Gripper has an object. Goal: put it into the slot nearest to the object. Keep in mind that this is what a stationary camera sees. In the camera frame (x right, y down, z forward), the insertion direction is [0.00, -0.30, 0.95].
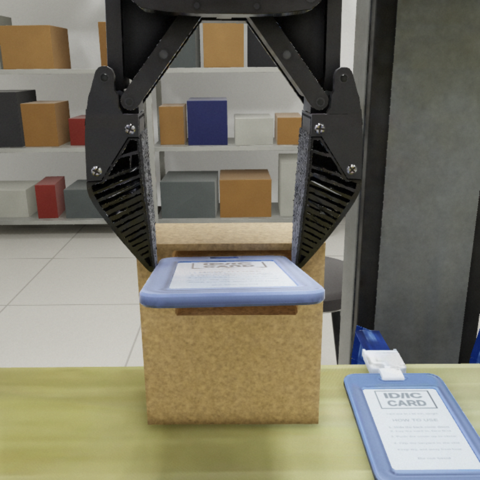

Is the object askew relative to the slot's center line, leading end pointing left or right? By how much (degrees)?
Left, 3 degrees

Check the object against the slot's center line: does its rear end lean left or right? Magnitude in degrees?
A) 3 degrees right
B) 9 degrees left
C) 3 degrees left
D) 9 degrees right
A

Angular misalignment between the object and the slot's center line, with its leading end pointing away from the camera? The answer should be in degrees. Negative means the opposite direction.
12

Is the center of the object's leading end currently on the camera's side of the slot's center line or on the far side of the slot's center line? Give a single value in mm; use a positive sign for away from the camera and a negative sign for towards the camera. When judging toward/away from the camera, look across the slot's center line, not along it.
0.7

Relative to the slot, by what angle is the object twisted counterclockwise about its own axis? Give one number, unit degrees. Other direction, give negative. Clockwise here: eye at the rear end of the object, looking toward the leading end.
0
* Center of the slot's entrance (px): [235, 256]
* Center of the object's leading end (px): [223, 260]
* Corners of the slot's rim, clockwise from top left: [172, 250], [299, 250], [298, 262], [172, 263]
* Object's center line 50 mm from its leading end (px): [227, 274]
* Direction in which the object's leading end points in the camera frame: [-0.06, -0.09, 0.99]
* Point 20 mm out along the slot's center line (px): [235, 269]
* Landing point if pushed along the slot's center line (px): [223, 257]
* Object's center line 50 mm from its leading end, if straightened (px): [219, 296]
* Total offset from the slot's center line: 6.7 mm
